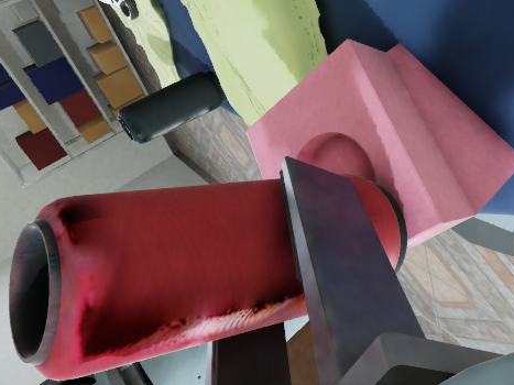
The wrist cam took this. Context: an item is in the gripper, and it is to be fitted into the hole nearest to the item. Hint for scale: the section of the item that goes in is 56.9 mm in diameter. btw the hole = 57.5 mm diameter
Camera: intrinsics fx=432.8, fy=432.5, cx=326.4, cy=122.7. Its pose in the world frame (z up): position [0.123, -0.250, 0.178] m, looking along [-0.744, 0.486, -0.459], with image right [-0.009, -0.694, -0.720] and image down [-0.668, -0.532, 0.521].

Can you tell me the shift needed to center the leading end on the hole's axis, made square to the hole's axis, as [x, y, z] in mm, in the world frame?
[1.9, 29.8, -5.5]

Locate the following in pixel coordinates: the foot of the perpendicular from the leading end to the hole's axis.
(327,186)

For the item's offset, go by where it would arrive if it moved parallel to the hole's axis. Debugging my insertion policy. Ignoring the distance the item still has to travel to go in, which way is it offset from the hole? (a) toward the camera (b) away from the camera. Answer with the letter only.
a

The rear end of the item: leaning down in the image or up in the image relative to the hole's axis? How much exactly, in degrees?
Up, 1°

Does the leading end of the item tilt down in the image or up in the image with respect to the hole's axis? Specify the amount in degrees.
Down, 1°

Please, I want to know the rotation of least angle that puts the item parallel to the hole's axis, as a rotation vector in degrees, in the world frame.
[1, 0, -1]

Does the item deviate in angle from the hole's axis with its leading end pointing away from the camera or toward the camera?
Toward

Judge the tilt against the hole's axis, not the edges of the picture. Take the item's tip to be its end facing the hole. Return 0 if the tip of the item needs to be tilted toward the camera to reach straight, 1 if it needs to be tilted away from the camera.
1

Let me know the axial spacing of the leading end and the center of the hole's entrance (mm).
3 mm

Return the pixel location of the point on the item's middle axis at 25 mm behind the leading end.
(327,238)

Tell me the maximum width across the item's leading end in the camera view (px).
109 px

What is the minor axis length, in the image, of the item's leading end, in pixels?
84 px

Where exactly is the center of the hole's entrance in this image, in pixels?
(330,186)

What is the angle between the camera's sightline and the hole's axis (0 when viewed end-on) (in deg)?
39°

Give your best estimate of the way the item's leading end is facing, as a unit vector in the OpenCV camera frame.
[0.66, 0.09, 0.75]

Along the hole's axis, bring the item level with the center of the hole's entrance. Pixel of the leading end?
(364,231)

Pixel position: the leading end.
(361,232)

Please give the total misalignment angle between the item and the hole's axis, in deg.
2°
